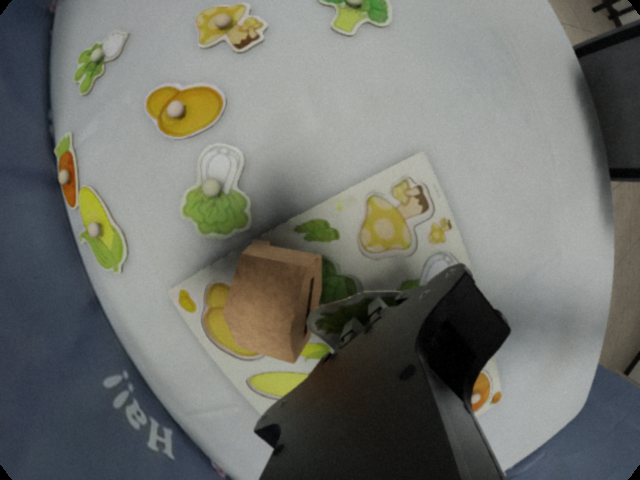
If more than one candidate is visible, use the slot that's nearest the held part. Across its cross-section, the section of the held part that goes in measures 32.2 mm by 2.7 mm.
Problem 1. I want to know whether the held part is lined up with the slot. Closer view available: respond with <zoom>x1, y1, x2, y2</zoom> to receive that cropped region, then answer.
<zoom>250, 260, 390, 400</zoom>
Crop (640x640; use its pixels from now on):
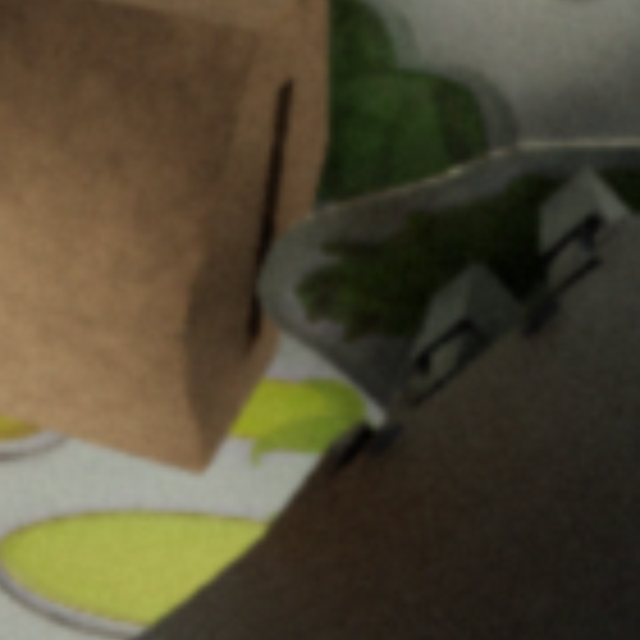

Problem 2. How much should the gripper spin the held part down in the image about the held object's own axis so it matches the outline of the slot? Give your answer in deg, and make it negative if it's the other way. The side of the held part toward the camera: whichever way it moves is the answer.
7

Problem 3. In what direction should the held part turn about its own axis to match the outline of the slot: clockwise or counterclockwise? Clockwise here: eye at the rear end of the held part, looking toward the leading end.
counterclockwise

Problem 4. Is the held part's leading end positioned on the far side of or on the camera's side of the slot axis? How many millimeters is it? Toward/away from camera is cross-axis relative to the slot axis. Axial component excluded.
Can't tell exactly from this view: somewhere between 3 mm to the camera's side and 9 mm to the far side. I'd look again from closer, or from another side.

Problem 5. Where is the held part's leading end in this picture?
[261, 272]

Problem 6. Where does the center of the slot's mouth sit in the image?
[268, 221]

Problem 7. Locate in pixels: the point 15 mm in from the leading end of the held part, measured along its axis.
[381, 296]

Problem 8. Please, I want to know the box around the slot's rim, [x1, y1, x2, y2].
[243, 74, 294, 361]

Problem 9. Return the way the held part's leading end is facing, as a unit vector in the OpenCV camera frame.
[-0.97, -0.14, 0.21]

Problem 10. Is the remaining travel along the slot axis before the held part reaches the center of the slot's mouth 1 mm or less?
yes

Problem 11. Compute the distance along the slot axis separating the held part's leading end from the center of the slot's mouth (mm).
1

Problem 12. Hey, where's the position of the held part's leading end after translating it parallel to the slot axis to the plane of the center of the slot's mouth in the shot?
[255, 271]
